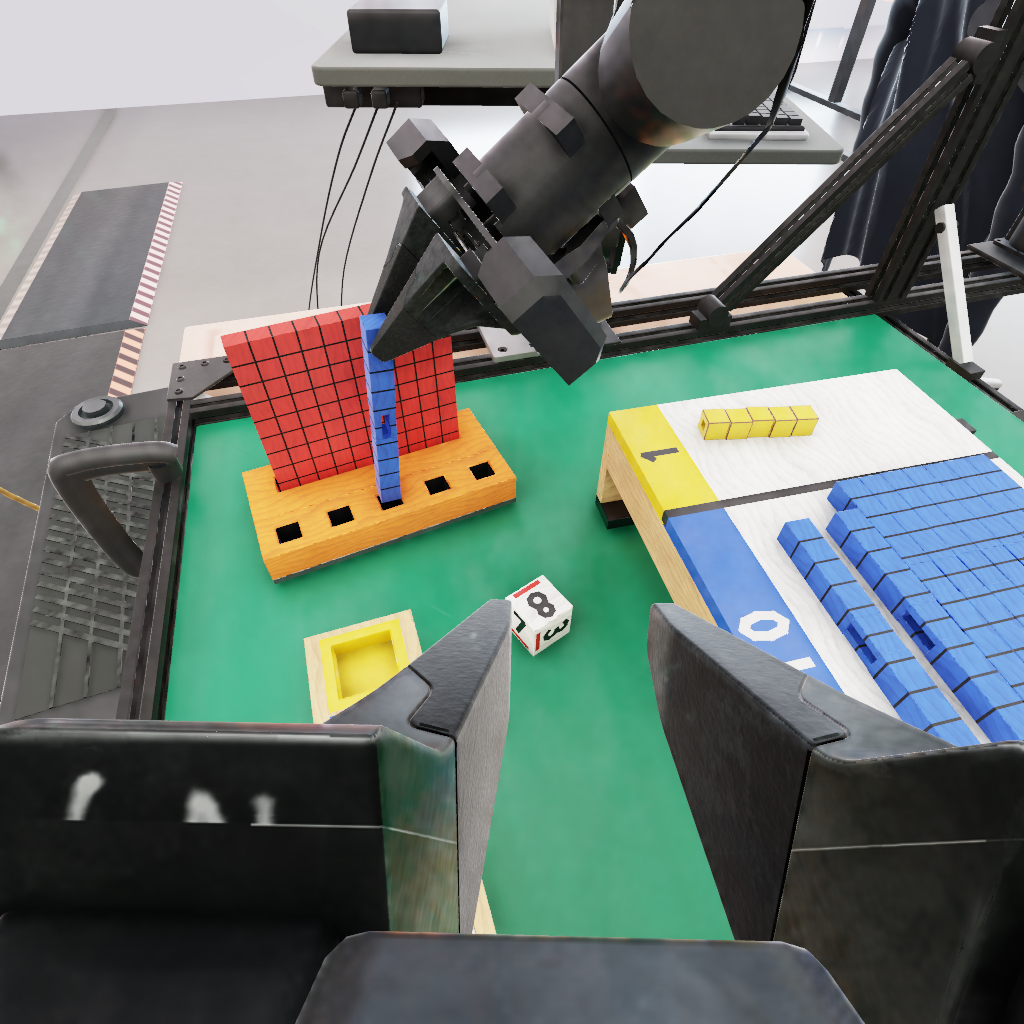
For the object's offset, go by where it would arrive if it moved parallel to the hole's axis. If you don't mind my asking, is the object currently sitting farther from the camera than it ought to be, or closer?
farther
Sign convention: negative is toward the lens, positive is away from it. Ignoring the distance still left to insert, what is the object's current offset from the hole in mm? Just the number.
2.1
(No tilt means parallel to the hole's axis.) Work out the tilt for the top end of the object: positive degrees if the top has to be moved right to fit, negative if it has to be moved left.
-5°
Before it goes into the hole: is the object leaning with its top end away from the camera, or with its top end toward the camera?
toward
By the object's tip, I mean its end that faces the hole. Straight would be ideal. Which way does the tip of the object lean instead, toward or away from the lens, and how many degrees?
Away from the lens, 4°
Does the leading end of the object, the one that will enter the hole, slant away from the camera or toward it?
away
